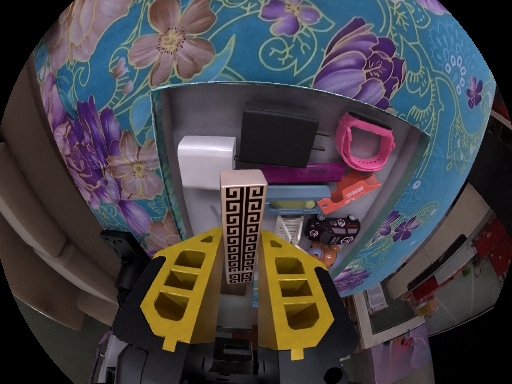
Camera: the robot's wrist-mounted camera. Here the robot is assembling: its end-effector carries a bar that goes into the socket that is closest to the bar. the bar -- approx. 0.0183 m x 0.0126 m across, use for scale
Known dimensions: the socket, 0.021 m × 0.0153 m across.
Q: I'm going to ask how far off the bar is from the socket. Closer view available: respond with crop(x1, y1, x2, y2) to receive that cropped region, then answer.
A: crop(170, 190, 300, 320)
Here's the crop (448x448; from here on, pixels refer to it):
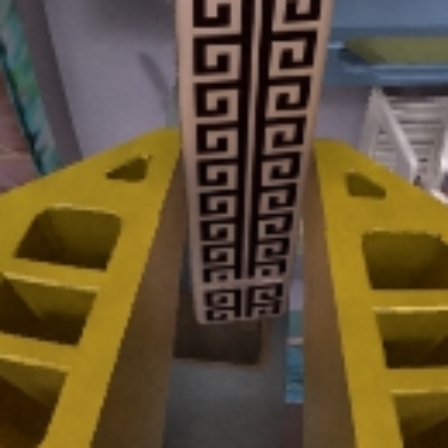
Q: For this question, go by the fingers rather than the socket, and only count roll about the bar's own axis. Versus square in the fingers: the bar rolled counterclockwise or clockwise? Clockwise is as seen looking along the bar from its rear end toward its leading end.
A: Counterclockwise
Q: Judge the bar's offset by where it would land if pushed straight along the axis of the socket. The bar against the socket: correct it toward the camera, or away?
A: toward the camera
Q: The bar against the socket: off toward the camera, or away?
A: away
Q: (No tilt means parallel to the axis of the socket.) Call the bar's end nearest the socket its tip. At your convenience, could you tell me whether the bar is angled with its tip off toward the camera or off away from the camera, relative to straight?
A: Toward
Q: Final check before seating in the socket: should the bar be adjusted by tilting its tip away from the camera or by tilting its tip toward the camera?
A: It should be adjusted by tilting its tip 5.1° away from the camera.
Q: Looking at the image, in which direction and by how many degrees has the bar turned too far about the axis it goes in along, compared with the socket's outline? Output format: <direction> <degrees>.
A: counterclockwise 13.1
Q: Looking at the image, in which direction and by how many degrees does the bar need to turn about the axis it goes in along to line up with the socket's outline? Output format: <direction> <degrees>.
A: clockwise 13.1
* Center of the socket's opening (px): [214, 329]
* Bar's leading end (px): [237, 296]
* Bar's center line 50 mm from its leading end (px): [241, 133]
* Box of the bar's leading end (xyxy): [190, 266, 285, 327]
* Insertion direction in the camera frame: [-0.08, 0.76, 0.64]
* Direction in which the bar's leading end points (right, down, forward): [-0.08, 0.82, 0.57]
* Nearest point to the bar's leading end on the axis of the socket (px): [213, 310]
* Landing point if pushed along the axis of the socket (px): [236, 316]
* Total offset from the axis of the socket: 6 mm
